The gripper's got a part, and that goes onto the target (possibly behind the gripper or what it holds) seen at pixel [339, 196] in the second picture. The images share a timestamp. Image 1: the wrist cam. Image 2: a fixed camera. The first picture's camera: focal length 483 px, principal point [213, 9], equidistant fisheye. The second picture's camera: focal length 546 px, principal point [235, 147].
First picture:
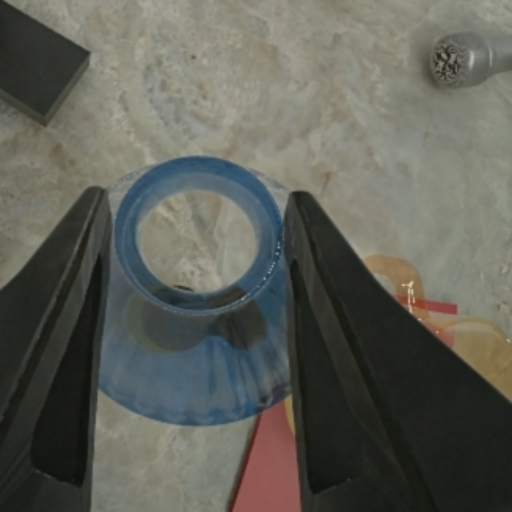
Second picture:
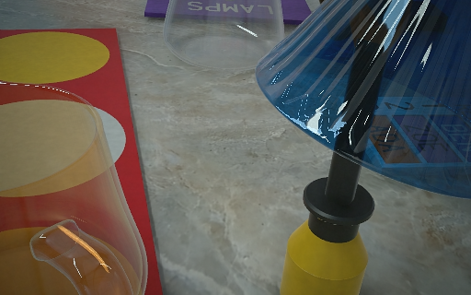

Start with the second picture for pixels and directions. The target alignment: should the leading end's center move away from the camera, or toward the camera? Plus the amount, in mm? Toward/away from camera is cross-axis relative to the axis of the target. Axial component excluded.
away, 6 mm
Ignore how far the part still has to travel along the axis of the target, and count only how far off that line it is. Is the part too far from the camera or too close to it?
Too close to the camera, by 6 mm.
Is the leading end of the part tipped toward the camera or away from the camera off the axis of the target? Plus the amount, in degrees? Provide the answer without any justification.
toward, 7 degrees
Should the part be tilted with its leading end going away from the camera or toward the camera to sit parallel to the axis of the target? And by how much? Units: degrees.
away, 7 degrees
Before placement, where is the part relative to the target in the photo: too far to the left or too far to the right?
It's too far to the right.
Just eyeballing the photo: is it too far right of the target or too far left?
It's too far right.
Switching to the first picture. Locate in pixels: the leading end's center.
[197, 287]
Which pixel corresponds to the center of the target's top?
[177, 318]
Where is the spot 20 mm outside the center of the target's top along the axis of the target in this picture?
[187, 318]
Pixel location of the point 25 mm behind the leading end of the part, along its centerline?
[197, 276]
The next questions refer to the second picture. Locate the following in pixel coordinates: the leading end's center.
[384, 115]
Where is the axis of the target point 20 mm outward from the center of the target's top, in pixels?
[348, 155]
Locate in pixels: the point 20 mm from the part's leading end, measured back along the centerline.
[409, 64]
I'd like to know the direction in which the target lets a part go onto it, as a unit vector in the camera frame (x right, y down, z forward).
[-0.07, 0.84, 0.53]
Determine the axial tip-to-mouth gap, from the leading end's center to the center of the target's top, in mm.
42 mm
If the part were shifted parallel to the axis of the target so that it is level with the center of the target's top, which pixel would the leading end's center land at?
[360, 210]
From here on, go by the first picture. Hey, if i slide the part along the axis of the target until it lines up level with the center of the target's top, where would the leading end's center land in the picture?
[172, 293]
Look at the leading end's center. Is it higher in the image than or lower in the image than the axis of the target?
higher
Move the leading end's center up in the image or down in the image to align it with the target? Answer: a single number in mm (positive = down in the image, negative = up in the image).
11
